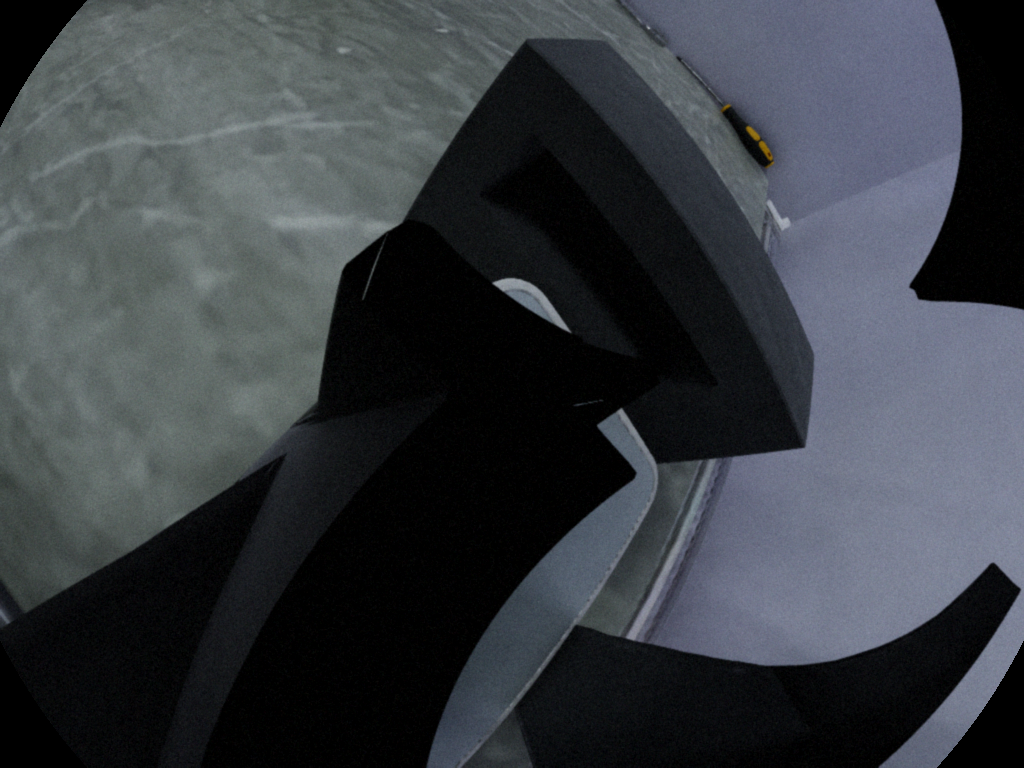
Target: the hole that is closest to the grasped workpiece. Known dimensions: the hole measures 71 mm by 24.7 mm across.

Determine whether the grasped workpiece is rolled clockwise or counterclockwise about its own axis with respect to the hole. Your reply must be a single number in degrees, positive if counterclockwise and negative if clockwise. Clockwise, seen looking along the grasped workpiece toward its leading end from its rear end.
-10
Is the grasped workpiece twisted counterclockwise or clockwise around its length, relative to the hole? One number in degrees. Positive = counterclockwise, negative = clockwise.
-10
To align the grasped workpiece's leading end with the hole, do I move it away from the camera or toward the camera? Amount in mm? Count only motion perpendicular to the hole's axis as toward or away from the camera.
Toward, 17.4 mm
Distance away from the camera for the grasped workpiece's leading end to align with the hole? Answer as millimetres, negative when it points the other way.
-17.4
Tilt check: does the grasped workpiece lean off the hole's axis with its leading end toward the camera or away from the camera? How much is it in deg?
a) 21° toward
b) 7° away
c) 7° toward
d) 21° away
c
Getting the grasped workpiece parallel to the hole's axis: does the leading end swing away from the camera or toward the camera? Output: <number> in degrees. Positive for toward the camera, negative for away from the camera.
-7
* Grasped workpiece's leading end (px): (574, 387)
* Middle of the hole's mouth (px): (599, 283)
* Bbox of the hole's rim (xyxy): [476, 131, 719, 402]
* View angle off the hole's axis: 40°
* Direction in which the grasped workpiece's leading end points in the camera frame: [0.58, -0.71, 0.40]
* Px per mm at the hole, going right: 4.3
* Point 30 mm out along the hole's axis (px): (530, 364)
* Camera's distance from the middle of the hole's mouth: 9.3 cm
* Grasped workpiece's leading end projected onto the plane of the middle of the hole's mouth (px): (602, 349)
